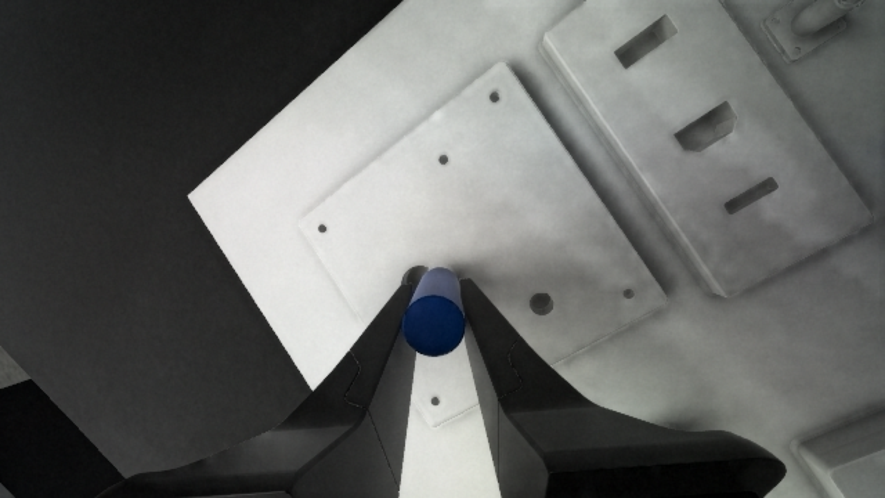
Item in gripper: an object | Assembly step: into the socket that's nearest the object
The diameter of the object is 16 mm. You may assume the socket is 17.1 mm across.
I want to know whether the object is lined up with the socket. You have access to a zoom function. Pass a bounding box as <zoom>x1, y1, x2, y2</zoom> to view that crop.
<zoom>380, 210, 530, 360</zoom>
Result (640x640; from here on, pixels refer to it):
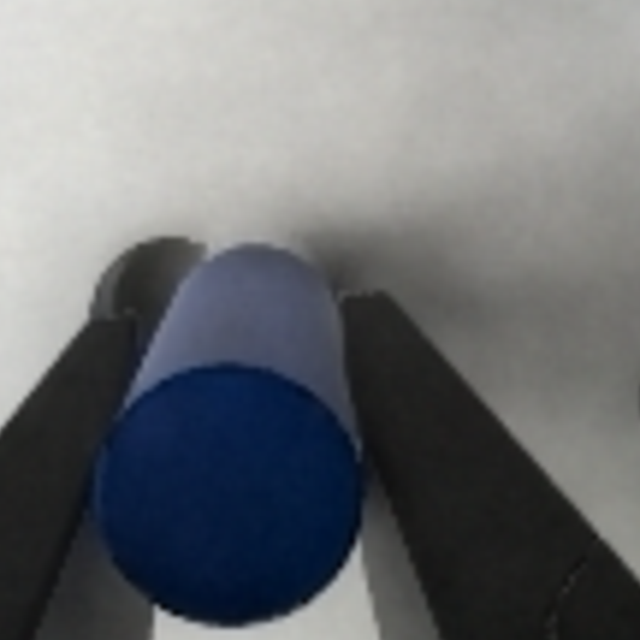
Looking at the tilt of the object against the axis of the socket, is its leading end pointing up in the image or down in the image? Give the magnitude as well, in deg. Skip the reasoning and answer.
0°
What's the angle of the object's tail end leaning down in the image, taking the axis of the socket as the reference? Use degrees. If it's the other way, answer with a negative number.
0
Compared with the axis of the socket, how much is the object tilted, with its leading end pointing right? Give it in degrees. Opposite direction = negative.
-10
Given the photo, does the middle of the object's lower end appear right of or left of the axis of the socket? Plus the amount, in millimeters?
9.0 mm right
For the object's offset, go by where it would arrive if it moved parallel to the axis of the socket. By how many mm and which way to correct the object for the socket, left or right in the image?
9.0 mm left
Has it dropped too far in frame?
No
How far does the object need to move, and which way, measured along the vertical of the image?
1.0 mm toward the bottom
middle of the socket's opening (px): (174, 324)
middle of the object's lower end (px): (254, 328)
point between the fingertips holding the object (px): (229, 356)
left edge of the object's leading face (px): (169, 327)
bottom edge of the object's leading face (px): (254, 411)
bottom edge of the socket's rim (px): (175, 410)
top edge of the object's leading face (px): (254, 243)
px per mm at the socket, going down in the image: 10.0
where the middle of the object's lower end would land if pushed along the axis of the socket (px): (264, 317)
